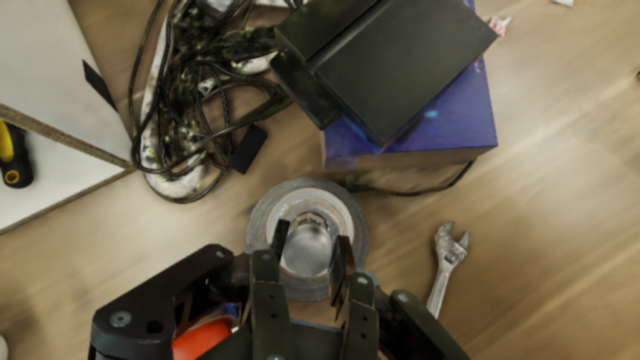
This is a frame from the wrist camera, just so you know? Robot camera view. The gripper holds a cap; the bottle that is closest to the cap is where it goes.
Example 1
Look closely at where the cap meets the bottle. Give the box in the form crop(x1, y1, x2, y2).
crop(260, 180, 380, 300)
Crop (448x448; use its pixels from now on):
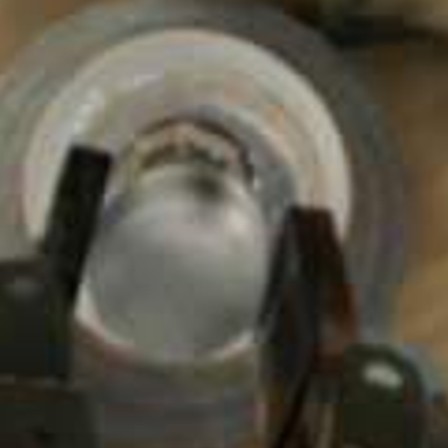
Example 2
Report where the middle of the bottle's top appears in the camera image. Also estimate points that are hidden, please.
(181, 192)
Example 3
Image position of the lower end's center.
(180, 245)
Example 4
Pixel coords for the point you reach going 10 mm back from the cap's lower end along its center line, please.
(180, 277)
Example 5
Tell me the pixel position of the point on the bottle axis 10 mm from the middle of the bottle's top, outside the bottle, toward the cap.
(181, 189)
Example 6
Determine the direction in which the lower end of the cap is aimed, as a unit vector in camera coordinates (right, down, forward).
[-0.03, -0.27, 0.96]
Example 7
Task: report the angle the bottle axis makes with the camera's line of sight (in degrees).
2
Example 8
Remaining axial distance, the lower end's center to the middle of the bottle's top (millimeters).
Hard to tell when looking along the axis: roughly 0 to 18 mm. A look from the side would settle it.
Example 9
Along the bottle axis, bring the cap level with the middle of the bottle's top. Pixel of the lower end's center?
(181, 245)
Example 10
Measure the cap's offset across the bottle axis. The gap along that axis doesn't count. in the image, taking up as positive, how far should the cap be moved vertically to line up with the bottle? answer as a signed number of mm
+8.5 mm
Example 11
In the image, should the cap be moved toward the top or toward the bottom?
Top
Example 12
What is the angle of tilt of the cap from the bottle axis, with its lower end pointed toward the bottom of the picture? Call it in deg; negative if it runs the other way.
-26
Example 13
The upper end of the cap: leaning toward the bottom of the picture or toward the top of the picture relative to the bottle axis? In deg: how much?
26° down
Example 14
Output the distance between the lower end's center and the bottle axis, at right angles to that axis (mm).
8.5
